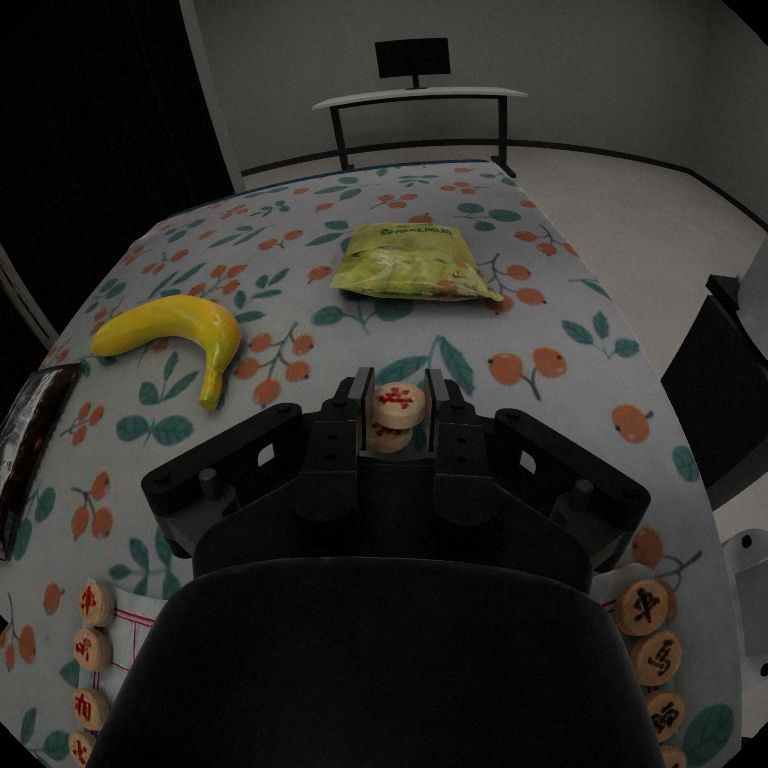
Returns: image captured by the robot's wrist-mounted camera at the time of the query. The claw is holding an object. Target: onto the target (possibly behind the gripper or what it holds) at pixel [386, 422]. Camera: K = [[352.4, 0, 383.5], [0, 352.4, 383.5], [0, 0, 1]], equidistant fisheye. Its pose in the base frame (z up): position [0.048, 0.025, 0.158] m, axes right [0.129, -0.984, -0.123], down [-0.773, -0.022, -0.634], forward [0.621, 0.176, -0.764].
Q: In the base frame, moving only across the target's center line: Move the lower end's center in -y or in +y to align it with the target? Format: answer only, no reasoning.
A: +y
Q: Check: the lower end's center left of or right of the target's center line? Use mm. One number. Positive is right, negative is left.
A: 6
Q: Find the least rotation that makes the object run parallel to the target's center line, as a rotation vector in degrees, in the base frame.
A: [-4, -17, 0]
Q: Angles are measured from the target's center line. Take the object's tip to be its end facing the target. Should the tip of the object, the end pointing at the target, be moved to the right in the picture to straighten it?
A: Yes
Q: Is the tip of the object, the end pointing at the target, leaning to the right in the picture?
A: No
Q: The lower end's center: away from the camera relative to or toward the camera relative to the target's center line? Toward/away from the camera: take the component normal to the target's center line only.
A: toward
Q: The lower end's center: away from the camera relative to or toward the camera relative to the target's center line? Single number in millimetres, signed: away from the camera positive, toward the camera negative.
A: -4
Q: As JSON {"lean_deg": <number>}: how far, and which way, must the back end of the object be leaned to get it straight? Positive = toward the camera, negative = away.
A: {"lean_deg": 15.2}
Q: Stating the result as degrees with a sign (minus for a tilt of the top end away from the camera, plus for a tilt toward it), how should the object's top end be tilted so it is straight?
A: +15.2°
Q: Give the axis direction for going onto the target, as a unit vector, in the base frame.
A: [0.00, 0.00, -1.00]
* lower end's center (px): (398, 413)
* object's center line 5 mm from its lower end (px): (398, 404)
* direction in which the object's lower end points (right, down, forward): [0.01, 0.83, 0.56]
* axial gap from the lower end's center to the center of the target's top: 11 mm
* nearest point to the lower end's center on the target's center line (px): (383, 409)
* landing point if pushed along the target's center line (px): (400, 426)
